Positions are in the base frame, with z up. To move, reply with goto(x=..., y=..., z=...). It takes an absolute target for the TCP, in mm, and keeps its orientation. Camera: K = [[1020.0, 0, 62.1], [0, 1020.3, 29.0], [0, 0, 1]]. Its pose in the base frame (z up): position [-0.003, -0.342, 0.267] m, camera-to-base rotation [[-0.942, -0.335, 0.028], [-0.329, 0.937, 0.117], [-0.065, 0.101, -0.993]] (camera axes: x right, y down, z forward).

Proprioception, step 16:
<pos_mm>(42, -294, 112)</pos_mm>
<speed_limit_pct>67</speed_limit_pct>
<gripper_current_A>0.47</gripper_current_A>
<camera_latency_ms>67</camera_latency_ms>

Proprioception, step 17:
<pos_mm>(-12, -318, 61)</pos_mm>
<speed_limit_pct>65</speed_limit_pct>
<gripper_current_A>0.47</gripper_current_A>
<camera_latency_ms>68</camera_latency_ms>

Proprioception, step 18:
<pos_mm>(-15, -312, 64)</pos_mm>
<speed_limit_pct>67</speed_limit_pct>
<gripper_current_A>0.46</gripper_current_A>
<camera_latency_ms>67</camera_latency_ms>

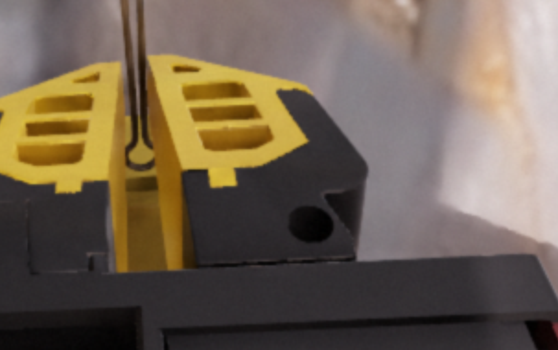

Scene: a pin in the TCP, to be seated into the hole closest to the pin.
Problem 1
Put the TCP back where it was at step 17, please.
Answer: goto(x=-12, y=-318, z=61)
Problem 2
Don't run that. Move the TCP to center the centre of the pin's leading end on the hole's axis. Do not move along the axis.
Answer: goto(x=-17, y=-313, z=64)
